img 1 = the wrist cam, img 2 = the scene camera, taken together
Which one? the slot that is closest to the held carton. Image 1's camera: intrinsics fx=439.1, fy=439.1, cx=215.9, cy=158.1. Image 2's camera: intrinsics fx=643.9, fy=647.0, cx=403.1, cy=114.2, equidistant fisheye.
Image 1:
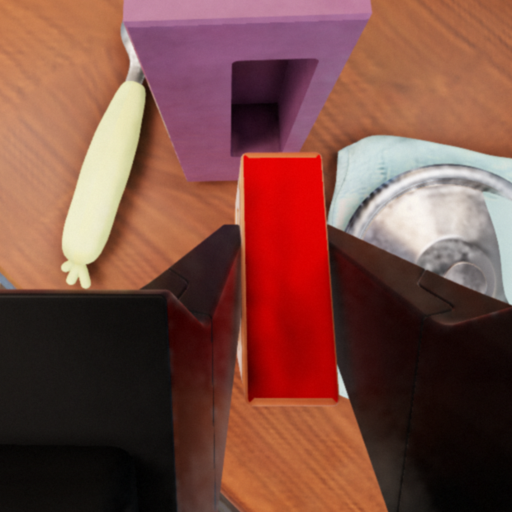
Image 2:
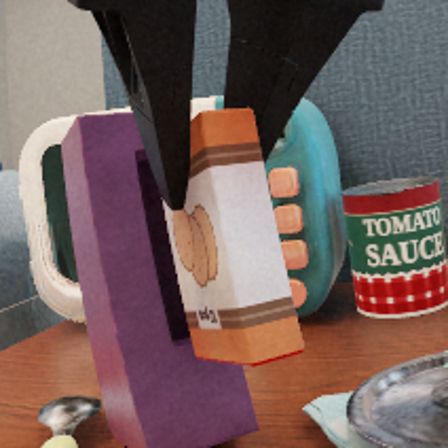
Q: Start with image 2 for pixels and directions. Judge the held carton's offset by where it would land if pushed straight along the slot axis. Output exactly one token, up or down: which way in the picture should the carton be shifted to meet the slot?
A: up
